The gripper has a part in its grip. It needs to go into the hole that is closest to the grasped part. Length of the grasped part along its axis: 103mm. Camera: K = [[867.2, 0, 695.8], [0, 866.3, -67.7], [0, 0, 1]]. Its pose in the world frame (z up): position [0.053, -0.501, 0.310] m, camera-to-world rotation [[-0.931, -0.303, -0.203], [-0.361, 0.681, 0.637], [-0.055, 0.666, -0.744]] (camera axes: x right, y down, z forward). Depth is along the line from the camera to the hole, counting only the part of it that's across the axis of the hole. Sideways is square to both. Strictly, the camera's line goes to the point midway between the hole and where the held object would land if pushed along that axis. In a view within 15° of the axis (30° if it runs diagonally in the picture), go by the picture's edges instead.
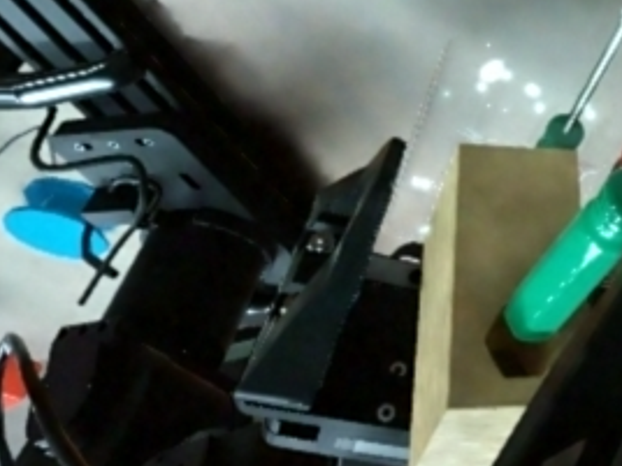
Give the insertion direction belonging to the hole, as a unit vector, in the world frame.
[0.00, 1.00, 0.00]
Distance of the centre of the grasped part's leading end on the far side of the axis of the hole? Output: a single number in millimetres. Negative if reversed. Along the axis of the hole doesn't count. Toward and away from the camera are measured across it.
2.7
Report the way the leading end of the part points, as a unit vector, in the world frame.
[0.11, 0.99, 0.04]
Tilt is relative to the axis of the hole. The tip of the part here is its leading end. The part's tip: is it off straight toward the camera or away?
Toward, by 4°.
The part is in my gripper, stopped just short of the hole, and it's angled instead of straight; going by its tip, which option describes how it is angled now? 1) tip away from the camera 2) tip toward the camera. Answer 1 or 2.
2
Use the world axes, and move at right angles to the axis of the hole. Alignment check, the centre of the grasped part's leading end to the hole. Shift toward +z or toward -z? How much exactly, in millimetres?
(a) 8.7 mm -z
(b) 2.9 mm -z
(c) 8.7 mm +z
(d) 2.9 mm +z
d
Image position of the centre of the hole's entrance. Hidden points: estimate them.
(523, 339)
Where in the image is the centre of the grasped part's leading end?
(528, 318)
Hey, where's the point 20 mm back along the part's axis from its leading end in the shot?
(564, 275)
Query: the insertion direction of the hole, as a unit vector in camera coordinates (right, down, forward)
[-0.36, 0.68, 0.64]
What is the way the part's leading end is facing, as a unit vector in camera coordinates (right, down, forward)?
[-0.46, 0.67, 0.58]
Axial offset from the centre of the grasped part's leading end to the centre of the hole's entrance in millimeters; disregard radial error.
3.1 mm
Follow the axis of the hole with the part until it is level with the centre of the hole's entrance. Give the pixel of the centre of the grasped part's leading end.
(524, 324)
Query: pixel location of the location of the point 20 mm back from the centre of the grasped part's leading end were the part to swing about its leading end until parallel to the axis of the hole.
(552, 277)
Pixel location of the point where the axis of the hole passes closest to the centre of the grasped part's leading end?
(526, 333)
